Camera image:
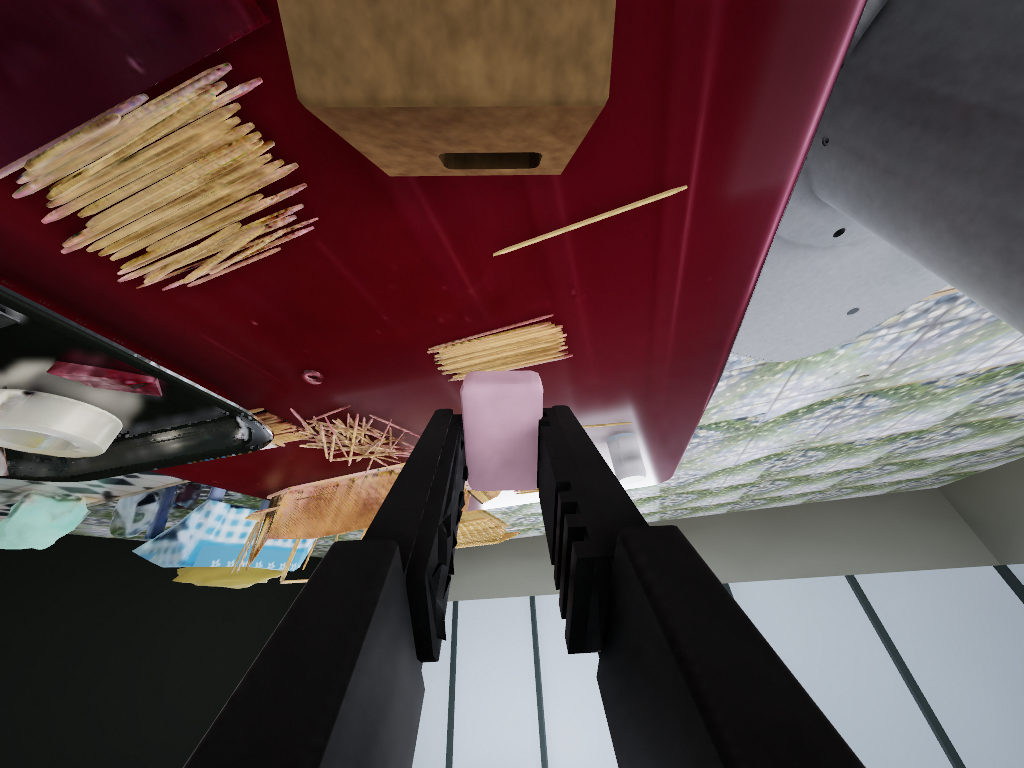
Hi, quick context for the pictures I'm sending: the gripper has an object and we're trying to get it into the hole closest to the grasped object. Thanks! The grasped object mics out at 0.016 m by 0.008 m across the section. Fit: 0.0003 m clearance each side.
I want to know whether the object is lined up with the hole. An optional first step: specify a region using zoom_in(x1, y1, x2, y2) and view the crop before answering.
zoom_in(180, 40, 760, 620)
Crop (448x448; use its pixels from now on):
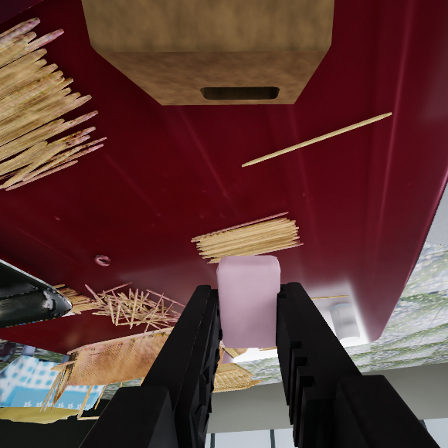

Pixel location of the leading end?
(248, 258)

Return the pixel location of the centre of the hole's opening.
(240, 93)

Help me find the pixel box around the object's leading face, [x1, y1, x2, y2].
[215, 253, 280, 265]

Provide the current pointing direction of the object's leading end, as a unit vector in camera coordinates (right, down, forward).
[-0.01, -0.93, -0.38]

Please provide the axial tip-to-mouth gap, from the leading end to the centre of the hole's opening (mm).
36.6 mm

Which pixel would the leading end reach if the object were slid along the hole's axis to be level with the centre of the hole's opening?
(243, 86)

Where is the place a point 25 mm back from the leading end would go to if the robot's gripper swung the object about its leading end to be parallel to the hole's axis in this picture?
(250, 339)

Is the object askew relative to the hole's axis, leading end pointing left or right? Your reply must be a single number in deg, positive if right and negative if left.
0

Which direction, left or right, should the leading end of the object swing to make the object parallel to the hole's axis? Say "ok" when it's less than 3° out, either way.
ok

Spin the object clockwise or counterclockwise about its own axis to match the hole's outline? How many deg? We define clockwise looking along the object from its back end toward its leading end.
Clockwise, 1°

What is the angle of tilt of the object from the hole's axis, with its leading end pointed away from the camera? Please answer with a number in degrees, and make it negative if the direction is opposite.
-1

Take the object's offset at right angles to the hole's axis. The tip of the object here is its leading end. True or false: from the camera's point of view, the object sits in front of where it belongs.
True

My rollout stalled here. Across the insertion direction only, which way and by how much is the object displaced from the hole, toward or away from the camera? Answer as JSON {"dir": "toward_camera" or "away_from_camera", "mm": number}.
{"dir": "toward_camera", "mm": 4.4}

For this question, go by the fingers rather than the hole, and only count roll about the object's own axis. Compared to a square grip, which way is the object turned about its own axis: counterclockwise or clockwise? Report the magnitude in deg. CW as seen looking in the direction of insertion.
Counterclockwise, 2°
